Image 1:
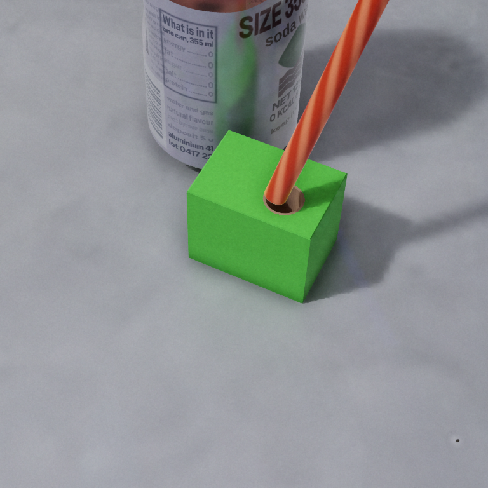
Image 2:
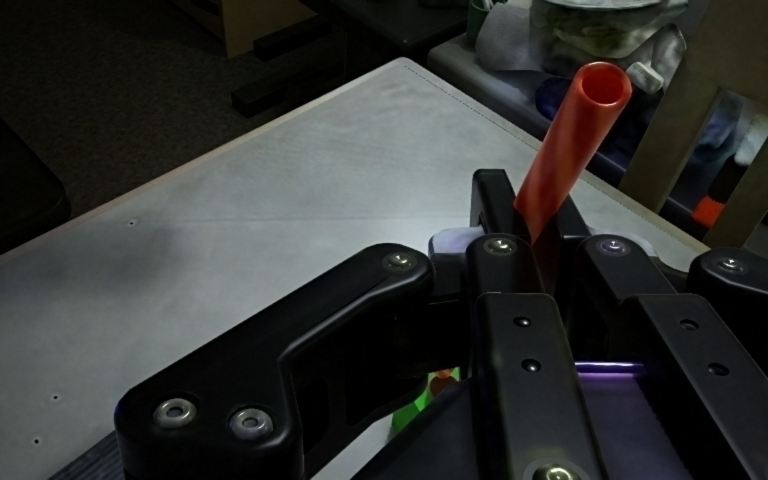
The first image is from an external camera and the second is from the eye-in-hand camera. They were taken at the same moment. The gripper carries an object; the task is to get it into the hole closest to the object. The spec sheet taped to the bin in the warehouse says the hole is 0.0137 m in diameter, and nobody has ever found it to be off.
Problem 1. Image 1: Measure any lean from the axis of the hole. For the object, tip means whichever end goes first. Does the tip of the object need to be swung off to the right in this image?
Yes.
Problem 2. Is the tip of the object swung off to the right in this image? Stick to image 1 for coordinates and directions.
No.
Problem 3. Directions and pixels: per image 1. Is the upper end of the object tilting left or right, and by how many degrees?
Right, 18.0 degrees
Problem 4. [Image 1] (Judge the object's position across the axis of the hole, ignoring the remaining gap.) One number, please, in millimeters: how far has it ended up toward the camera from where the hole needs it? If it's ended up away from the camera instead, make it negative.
+5 mm
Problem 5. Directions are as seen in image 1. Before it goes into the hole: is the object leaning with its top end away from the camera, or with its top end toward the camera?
away
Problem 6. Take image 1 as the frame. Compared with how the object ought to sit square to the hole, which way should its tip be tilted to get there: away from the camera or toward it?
Away from the camera
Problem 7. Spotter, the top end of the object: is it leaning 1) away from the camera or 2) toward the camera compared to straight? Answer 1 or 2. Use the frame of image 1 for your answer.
1
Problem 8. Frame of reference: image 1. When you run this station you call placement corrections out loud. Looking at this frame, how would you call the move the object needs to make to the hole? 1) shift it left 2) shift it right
2
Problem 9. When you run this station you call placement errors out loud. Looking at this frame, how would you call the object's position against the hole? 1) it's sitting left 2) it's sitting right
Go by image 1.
1
